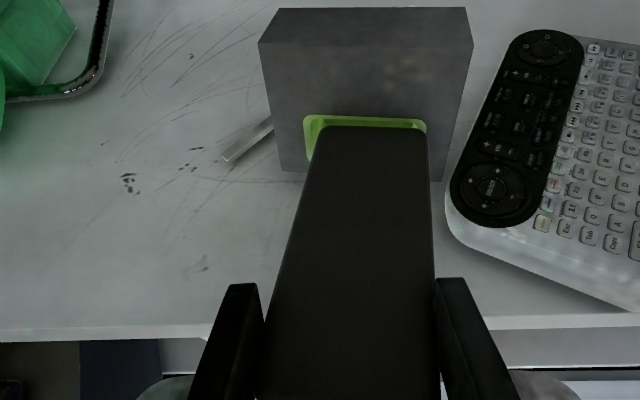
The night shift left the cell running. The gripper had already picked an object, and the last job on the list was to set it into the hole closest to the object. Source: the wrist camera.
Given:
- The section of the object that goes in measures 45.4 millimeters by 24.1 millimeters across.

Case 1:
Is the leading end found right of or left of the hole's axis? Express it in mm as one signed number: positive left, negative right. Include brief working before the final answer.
Leading end at (372, 145), hole at (362, 143)
Gap along the axis ≈ 1.0 mm
Pushed straight in, it lands at (372, 144)
Its miss has a component of 9.9 px right
Scale that way ≈ 2.27 px/mm
Offset = 9.9 / 2.27 = 4.4 mm
So: -4.4

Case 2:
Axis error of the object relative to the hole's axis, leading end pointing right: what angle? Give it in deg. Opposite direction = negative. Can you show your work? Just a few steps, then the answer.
Leading end at (372, 145)
50 mm back along its center line: (362, 233)
If it were straight, that would be at (361, 235)
The difference has a component of 0.3 px right
At about 2.88 px/mm, that's 0.3 / 2.88 = 0.1 mm
Its rear end leans asin(0.1 / 50) = 0° that way
So: 0

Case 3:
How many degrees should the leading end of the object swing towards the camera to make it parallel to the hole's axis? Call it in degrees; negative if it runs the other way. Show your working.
If it were straight, the object would be seen about 39° from end-on
It's seen about 38° from end-on
Its rear end leans 39 - 38 = 1° closer to the camera, so its leading end points farther from the camera
So: 1

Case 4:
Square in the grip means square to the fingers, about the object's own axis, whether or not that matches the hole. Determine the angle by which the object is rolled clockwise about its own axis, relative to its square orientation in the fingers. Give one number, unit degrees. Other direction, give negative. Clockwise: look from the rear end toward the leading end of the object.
1

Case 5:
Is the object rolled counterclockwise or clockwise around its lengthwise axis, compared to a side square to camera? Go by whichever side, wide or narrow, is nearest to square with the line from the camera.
Counterclockwise
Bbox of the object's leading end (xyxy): [325, 122, 423, 167]
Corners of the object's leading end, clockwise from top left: (325, 122), (423, 126), (417, 167), (327, 162)
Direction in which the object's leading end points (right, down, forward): [0.17, -0.72, 0.68]
